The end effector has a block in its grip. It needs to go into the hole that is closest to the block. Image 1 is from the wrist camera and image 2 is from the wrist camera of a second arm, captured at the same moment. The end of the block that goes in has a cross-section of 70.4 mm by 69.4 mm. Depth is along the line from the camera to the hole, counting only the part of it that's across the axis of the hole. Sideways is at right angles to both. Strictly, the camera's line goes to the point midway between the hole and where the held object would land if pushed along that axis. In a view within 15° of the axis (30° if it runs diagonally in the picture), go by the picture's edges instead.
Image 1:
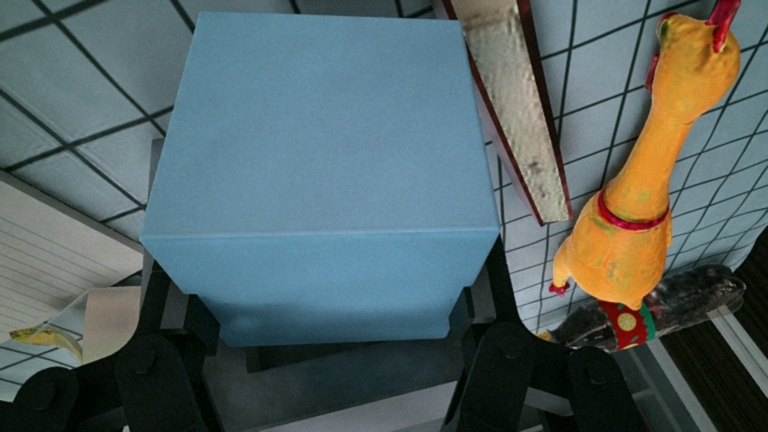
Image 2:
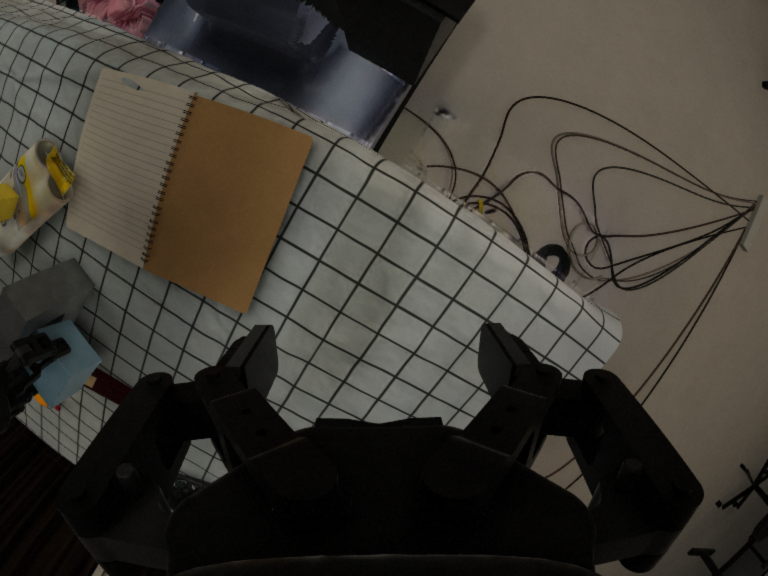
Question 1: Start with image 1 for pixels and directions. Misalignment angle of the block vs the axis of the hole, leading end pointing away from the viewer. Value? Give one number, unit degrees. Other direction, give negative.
4

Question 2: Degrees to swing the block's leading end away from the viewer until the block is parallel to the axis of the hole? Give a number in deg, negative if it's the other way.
-4

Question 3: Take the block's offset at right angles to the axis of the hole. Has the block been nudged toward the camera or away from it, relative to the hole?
Away from it

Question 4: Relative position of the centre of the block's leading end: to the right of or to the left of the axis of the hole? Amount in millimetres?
0.4 mm right

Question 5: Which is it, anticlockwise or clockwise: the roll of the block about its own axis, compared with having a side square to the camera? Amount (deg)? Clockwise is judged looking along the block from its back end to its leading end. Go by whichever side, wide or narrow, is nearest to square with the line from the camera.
4° clockwise

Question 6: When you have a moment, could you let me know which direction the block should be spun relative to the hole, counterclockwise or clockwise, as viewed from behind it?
Counterclockwise

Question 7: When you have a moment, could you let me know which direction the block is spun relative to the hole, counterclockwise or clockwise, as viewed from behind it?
Clockwise

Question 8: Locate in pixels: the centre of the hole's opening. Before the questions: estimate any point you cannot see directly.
(338, 258)

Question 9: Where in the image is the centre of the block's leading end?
(339, 250)

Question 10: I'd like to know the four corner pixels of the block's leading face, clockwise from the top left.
(251, 175), (425, 174), (445, 341), (227, 348)

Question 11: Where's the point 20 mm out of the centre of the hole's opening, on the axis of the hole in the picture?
(336, 226)

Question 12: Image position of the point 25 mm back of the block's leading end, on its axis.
(336, 212)

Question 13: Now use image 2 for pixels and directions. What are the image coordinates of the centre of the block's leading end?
(43, 341)

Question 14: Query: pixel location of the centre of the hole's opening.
(41, 338)

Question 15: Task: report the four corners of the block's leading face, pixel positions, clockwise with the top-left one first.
(36, 329), (70, 318), (49, 351), (17, 365)

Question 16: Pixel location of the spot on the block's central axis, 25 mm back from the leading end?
(54, 356)

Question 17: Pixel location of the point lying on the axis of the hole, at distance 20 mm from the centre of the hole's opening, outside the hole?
(50, 350)

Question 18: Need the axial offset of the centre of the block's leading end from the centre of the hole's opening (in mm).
4.2

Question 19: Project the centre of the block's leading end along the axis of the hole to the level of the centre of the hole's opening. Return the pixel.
(41, 338)

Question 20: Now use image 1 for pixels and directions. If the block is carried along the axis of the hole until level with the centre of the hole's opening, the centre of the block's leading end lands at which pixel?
(339, 256)
